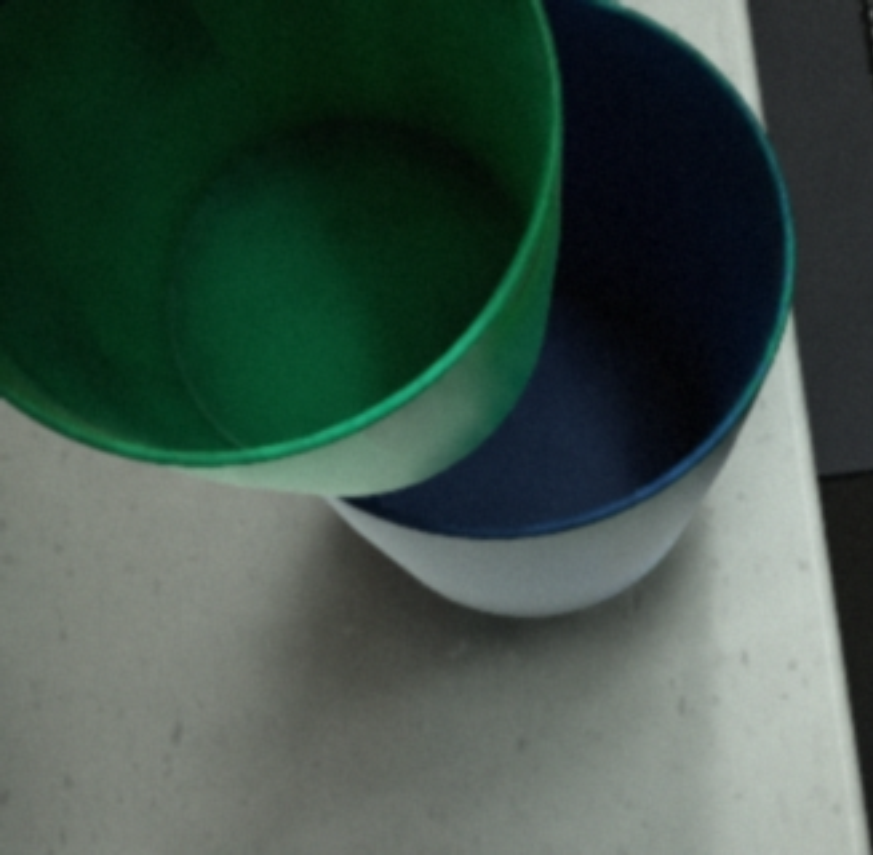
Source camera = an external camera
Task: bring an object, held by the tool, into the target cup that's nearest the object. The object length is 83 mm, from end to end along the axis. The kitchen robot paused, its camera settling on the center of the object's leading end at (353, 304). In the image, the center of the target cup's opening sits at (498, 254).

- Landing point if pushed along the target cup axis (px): (361, 335)
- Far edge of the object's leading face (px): (313, 118)
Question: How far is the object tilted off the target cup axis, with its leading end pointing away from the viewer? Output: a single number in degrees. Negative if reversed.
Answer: 5
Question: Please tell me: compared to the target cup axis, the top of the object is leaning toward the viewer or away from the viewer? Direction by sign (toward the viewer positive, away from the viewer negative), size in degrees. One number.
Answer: 5
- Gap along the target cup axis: 12.1 mm
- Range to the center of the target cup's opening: 68.0 cm
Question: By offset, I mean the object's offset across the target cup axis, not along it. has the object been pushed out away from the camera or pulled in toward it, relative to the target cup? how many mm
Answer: pulled in toward the camera, 7.3 mm
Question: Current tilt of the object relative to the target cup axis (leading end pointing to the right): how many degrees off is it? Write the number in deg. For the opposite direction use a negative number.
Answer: 7
